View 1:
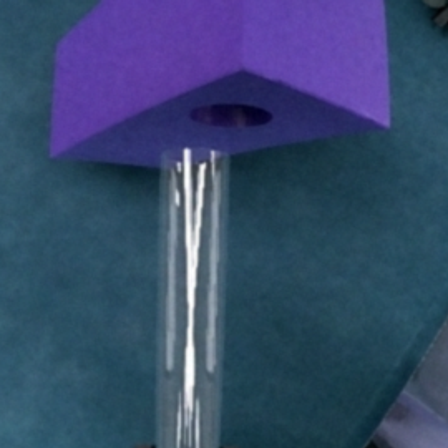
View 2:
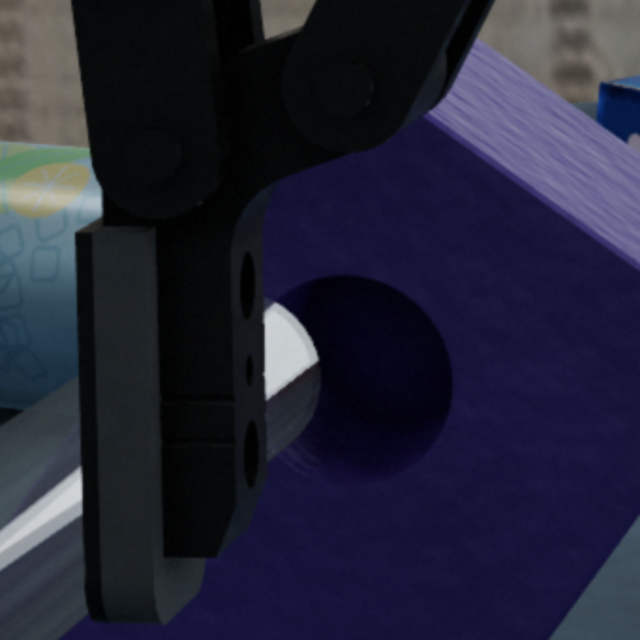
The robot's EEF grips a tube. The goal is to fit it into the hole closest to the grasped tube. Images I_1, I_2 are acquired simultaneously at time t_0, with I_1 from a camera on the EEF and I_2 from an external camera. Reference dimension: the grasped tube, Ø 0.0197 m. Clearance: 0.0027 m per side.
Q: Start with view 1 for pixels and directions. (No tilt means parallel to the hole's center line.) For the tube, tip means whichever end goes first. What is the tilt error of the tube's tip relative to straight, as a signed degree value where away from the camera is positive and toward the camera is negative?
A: +2°
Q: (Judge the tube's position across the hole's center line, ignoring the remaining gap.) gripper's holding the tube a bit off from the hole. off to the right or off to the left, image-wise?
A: to the left
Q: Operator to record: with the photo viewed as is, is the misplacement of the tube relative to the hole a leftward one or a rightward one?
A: Leftward
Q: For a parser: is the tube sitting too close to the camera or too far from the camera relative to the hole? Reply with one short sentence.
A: It is too close to the camera.
